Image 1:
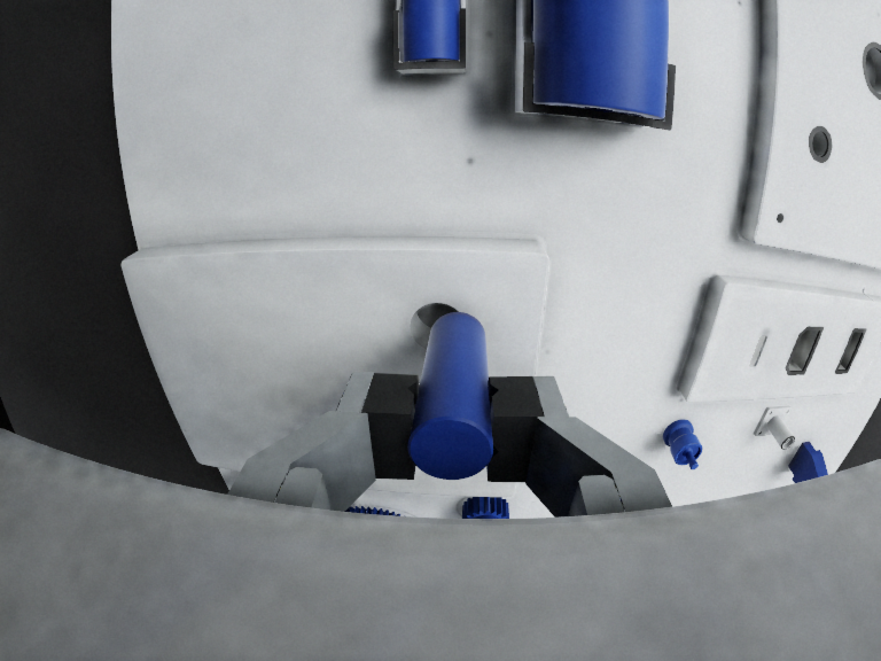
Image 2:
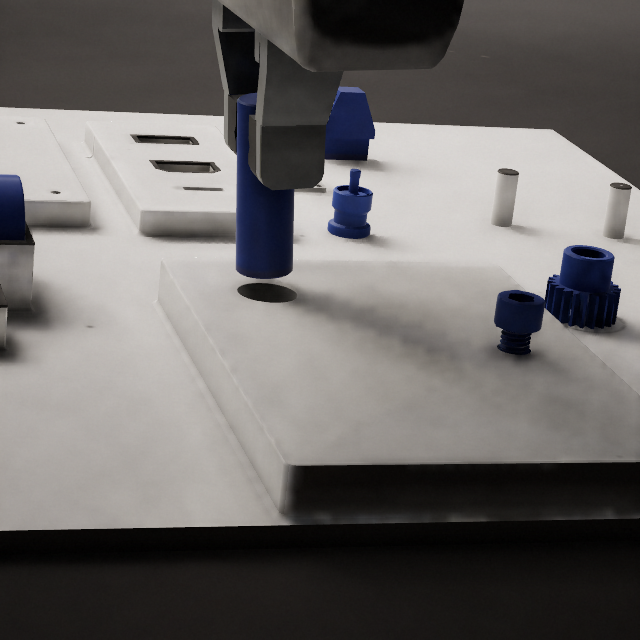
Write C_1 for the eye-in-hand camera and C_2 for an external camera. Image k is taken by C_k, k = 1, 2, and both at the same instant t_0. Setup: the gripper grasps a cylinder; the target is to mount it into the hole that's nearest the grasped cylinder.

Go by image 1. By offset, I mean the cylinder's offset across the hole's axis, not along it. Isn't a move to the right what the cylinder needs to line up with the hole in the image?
No
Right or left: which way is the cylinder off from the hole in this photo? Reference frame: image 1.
It's off to the right.
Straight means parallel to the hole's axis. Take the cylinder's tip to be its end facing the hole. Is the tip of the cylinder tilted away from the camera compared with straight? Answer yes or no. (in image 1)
yes
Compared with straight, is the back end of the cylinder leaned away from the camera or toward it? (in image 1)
Toward the camera
